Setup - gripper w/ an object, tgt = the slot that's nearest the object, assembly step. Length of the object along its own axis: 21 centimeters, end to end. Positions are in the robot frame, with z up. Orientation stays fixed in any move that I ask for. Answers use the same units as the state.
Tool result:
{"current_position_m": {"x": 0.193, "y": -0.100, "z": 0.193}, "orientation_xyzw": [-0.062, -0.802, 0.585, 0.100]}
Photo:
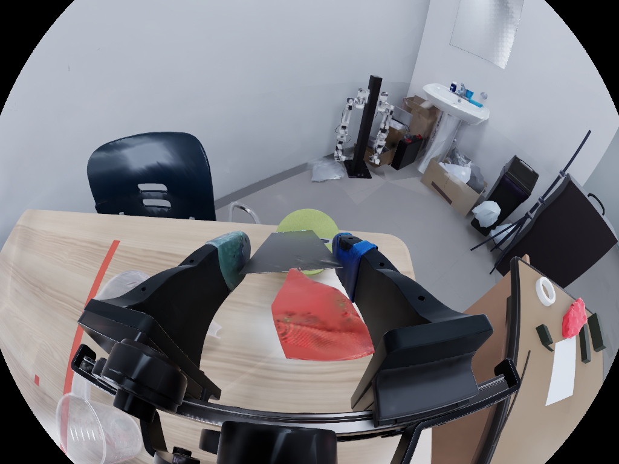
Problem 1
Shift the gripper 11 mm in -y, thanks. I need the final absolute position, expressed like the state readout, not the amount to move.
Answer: {"x": 0.193, "y": -0.111, "z": 0.193}
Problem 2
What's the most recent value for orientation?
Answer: [-0.062, -0.802, 0.585, 0.100]
